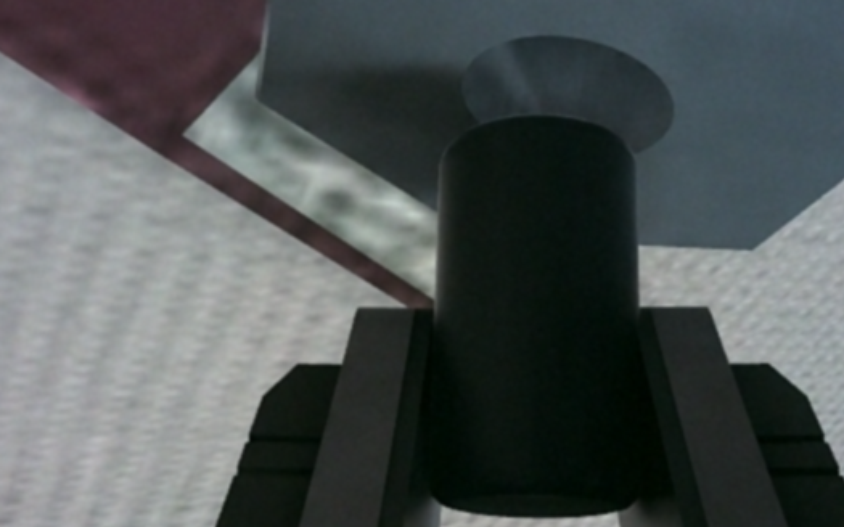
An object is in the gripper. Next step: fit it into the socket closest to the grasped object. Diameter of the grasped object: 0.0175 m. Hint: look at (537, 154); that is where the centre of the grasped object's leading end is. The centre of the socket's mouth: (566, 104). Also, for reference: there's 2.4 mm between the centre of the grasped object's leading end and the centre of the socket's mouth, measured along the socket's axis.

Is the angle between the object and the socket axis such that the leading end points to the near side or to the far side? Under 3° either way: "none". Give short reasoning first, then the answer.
If it were straight, the object would be seen about 59° from end-on
It's seen about 64° from end-on
Its tail end leans 64 - 59 = 5° to the far side, so its leading end points to the near side
Final answer: near side
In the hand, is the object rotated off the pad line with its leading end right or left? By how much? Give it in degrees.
1° right
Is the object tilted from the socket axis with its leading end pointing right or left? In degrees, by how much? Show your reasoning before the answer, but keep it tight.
Leading end at (537, 154)
30 mm back along its center line: (534, 487)
If it were straight, that would be at (476, 476)
The difference has a component of 59.2 px right
At about 12.27 px/mm, that's 59.2 / 12.27 = 4.8 mm
Its tail end leans asin(4.8 / 30) = 9° that way, so its leading end points left
Final answer: 9° left
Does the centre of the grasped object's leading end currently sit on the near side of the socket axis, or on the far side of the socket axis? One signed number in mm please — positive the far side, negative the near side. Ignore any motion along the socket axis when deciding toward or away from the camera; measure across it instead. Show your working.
Leading end at (537, 154), socket at (566, 104)
Gap along the axis ≈ 2.4 mm
Pushed straight in, it lands at (542, 131)
Its miss has a component of 31.1 px to the far side
Scale that way ≈ 6.28 px/mm
Offset = 31.1 / 6.28 = 5.0 mm
Final answer: 5.0
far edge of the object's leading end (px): (530, 194)
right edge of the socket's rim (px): (672, 123)
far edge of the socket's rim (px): (555, 158)
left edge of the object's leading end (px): (440, 151)
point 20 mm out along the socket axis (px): (527, 316)
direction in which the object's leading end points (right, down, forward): [0.02, -0.97, 0.26]
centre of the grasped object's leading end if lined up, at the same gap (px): (562, 128)
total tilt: 10°
